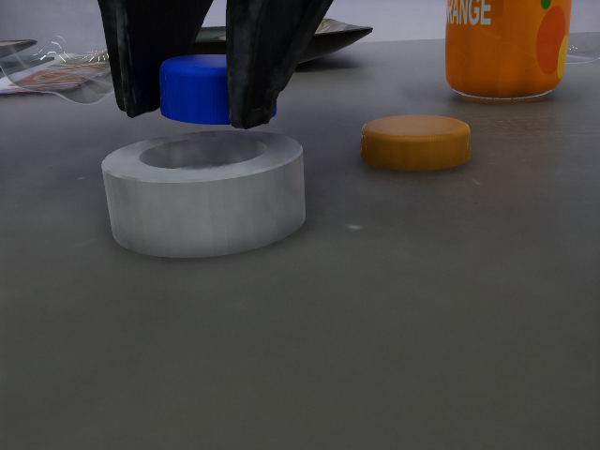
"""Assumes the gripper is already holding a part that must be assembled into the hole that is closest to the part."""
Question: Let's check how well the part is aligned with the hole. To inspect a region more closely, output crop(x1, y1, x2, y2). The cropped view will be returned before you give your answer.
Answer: crop(70, 0, 400, 330)
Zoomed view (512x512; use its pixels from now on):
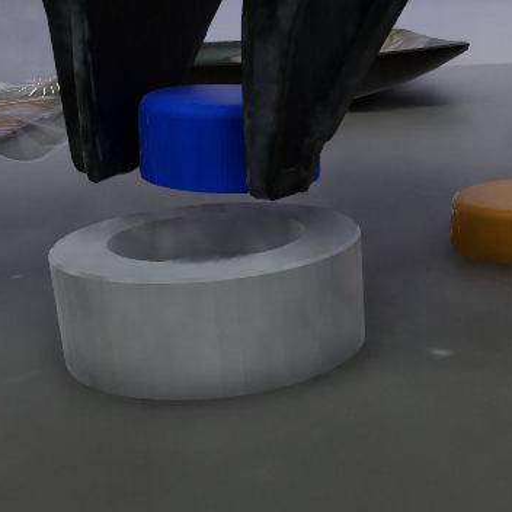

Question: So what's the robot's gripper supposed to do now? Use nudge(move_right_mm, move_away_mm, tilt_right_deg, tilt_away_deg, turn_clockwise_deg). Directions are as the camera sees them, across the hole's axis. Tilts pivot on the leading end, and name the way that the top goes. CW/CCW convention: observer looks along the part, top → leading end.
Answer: nudge(-5.3, -1.1, -4, 2, 0)

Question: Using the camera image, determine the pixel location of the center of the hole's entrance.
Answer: [207, 235]

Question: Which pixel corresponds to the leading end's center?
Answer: [231, 173]

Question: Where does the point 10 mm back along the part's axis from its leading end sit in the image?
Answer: [230, 115]

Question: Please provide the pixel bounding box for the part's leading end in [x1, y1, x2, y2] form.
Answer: [140, 156, 319, 193]

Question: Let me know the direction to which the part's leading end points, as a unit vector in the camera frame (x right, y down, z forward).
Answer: [-0.03, 0.93, 0.37]

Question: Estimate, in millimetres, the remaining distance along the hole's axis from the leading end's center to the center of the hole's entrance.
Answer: 10 mm

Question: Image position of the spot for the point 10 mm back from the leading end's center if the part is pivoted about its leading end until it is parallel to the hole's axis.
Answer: [225, 115]

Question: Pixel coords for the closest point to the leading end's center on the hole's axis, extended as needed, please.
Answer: [201, 176]

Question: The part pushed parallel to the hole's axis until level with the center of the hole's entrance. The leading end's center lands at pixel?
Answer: [236, 231]
